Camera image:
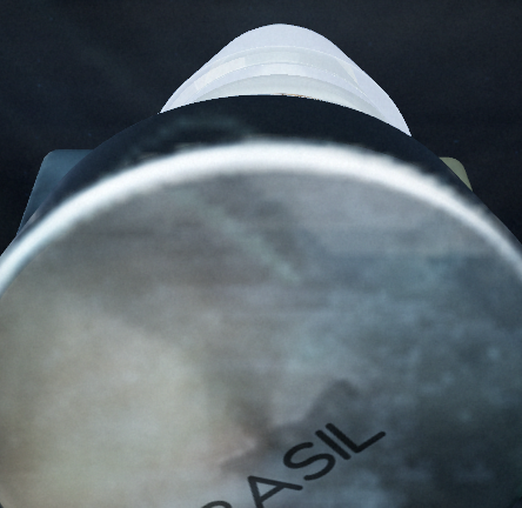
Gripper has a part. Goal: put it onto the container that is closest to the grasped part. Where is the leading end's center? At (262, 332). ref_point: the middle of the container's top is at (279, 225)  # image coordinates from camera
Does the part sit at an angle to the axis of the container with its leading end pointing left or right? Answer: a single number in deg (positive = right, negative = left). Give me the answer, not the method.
-3
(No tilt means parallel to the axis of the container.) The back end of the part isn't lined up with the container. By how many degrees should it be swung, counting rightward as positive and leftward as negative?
-3°
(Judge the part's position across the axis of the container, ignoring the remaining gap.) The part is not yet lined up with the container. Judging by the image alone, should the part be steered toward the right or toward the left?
Toward the right
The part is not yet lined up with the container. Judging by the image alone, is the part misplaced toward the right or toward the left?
Toward the left
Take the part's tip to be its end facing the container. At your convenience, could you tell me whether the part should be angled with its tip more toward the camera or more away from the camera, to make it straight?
Away
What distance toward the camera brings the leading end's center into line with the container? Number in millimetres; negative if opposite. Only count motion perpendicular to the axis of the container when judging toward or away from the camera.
0.7
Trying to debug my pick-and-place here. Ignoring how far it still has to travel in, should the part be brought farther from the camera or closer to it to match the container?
Closer
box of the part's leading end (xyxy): [15, 92, 498, 498]
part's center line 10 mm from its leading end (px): (266, 407)
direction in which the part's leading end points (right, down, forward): [-0.05, -0.46, 0.89]
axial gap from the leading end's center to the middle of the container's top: 25.8 mm
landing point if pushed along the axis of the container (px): (267, 229)
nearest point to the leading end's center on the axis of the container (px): (279, 326)
